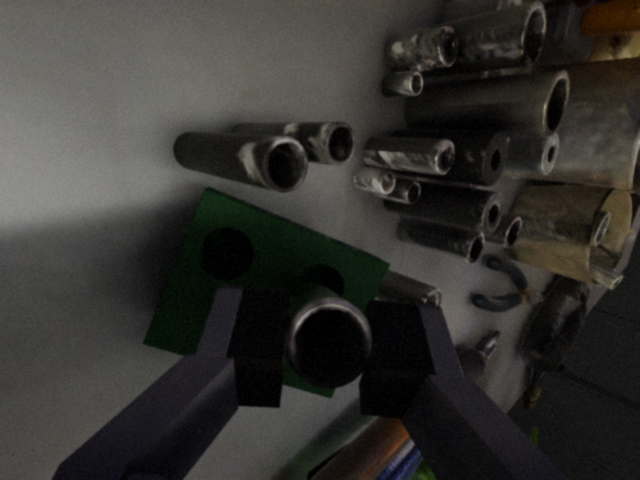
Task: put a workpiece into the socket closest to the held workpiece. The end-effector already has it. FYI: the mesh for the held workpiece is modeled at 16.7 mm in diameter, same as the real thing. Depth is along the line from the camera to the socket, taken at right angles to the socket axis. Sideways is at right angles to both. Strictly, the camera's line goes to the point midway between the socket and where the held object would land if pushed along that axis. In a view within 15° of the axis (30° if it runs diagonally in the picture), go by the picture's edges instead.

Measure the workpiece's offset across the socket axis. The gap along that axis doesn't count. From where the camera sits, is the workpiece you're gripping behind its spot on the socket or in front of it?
Behind

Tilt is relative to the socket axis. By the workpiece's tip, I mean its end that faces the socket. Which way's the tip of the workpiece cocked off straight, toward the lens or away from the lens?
Away

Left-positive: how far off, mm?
5 mm
